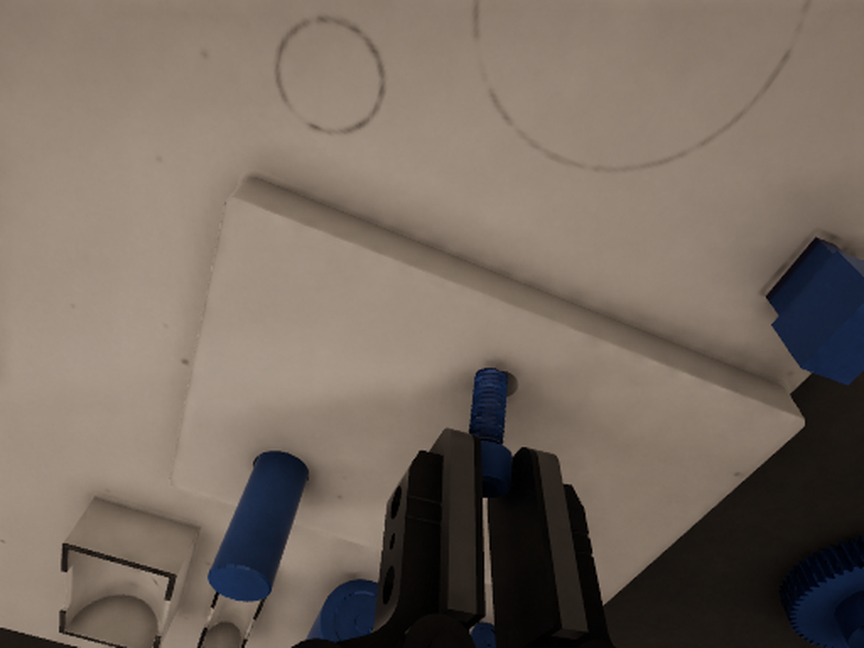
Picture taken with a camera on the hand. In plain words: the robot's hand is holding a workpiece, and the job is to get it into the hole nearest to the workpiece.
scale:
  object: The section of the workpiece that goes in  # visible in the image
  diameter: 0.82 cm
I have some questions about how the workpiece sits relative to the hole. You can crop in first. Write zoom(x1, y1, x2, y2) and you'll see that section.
zoom(430, 310, 670, 550)
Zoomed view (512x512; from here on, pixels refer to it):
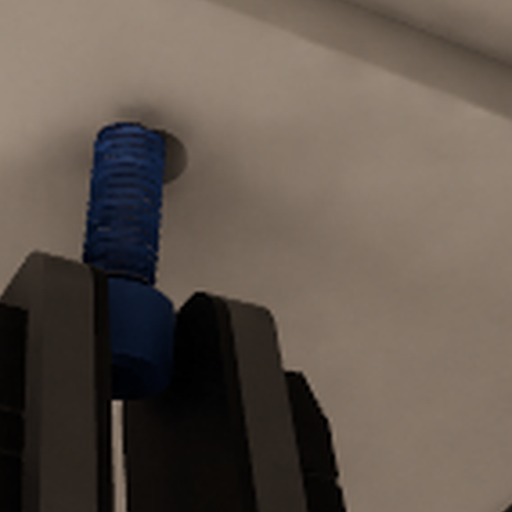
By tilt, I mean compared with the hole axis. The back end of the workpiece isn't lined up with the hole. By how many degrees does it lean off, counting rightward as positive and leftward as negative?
-5°
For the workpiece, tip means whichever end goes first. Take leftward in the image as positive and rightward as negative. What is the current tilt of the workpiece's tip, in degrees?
-5°
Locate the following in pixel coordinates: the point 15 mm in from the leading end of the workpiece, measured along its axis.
(120, 256)
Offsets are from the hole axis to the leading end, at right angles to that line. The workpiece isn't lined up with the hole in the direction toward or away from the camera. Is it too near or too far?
Too near
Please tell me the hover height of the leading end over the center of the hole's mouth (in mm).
3.1 mm
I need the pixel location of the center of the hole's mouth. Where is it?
(149, 159)
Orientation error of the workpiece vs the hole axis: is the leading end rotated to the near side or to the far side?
near side
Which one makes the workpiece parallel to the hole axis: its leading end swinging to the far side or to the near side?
far side
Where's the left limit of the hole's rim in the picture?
(111, 159)
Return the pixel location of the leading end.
(130, 139)
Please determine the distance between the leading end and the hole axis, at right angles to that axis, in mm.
6.0 mm
